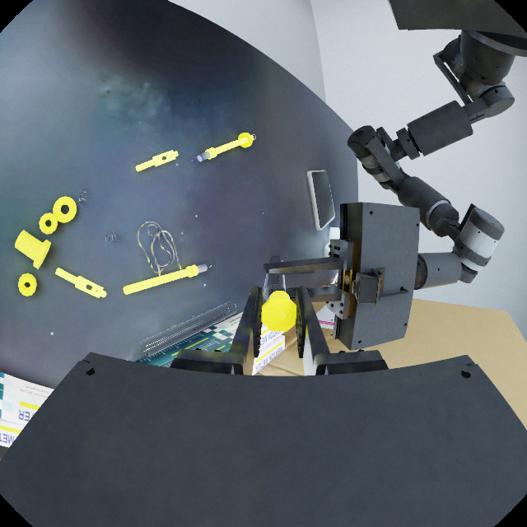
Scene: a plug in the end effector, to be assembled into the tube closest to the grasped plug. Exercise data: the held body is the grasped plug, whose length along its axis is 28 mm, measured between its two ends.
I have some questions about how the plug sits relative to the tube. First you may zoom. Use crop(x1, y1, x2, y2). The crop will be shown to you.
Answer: crop(230, 240, 330, 340)
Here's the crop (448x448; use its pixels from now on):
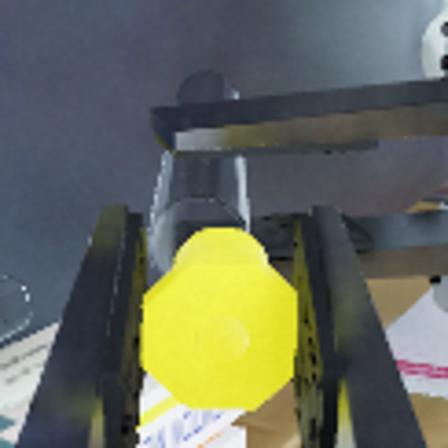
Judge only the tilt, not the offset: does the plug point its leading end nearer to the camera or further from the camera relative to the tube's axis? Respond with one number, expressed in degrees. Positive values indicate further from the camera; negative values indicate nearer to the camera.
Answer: -0.8
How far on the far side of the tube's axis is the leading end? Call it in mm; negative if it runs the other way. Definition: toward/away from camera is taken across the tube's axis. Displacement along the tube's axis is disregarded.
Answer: -0.2
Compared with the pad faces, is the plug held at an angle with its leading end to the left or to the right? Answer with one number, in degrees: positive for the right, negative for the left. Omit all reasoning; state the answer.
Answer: 0.1
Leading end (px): (221, 271)
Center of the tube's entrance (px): (198, 244)
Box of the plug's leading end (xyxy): [174, 226, 268, 315]
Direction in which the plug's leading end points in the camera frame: [0.06, -0.20, 0.98]
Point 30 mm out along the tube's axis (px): (194, 304)
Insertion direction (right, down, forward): [0.06, -0.19, 0.98]
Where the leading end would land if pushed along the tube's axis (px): (221, 244)
